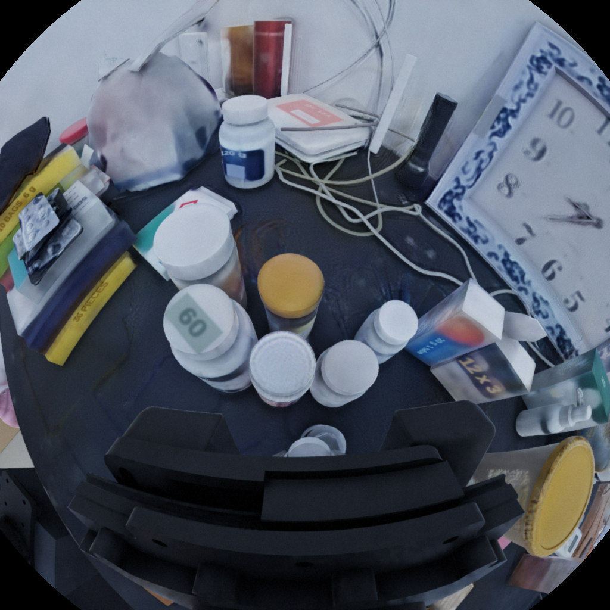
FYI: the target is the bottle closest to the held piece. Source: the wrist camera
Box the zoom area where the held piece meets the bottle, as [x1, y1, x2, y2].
[240, 390, 370, 520]
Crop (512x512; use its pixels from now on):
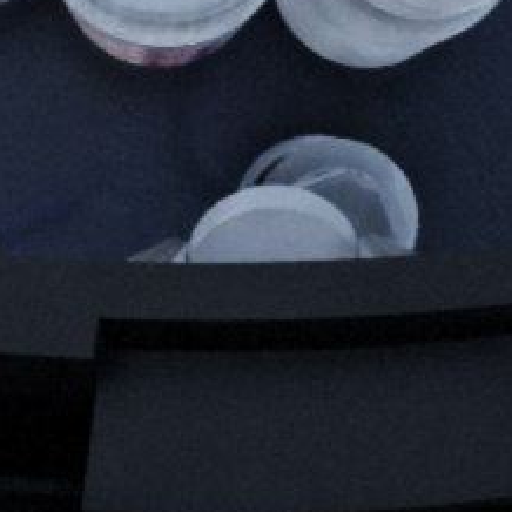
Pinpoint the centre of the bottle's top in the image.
(345, 234)
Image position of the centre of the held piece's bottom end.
(273, 259)
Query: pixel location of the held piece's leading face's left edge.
(186, 256)
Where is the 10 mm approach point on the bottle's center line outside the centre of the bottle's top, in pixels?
(356, 242)
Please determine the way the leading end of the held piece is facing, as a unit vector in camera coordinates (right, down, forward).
[0.01, 0.17, 0.99]
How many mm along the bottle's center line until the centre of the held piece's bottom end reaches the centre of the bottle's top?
Can't tell exactly when looking along the axis: probably 0 to 14 mm. A side view would settle it.
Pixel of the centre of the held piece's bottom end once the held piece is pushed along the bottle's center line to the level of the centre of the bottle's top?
(268, 252)
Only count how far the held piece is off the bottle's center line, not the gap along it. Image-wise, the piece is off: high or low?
Low
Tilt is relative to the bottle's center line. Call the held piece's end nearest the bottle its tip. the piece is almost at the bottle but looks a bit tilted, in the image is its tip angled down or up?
its tip is angled up.
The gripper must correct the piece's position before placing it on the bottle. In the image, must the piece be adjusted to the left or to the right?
To the right
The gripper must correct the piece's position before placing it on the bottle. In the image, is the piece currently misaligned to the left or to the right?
To the left
